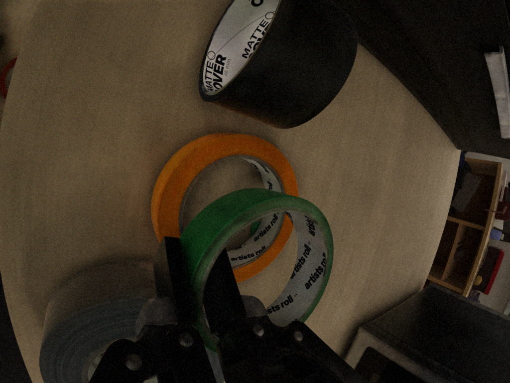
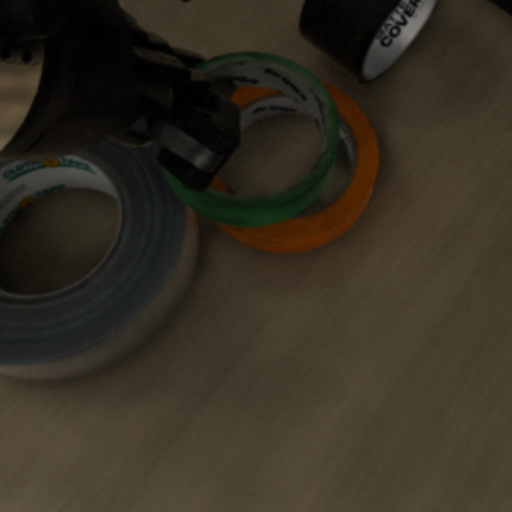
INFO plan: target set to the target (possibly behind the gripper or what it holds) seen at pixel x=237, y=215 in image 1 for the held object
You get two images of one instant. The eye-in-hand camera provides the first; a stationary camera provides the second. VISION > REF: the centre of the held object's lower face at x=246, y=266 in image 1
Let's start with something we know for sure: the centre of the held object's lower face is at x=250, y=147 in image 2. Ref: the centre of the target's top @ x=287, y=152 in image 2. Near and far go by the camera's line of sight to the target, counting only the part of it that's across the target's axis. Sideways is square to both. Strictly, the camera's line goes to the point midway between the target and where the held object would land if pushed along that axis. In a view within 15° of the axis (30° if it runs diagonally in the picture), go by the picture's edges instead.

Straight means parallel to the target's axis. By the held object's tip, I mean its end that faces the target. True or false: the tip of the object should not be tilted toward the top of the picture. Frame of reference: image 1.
False
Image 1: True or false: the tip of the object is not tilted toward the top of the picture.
True
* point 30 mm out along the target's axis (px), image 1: x=262, y=230
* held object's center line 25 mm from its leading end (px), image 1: x=273, y=286
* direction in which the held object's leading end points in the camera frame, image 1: [-0.56, -0.17, 0.81]
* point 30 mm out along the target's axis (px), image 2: x=286, y=130
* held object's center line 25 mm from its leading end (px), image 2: x=250, y=125
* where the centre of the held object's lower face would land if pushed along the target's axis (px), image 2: x=253, y=171
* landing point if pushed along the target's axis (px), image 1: x=221, y=244
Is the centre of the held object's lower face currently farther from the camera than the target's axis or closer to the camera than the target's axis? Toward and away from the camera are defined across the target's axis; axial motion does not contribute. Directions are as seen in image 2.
closer
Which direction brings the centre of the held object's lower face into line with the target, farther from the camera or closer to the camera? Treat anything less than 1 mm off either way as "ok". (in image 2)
farther
